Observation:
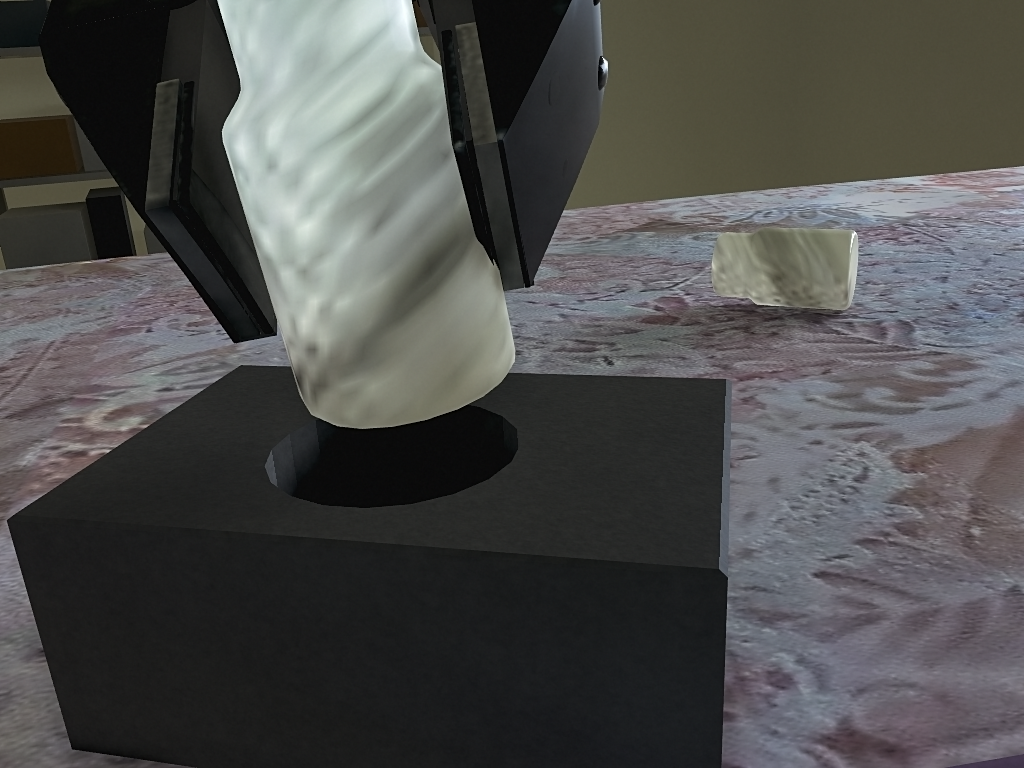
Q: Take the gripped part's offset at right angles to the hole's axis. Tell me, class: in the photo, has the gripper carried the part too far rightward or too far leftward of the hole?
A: It has carried it too far rightward.

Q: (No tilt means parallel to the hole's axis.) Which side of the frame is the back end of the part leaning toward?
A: Left

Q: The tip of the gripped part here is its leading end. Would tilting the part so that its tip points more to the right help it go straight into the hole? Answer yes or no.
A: no

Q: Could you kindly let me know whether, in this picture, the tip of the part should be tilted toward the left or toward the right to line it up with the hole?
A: The tip should be tilted toward the left.
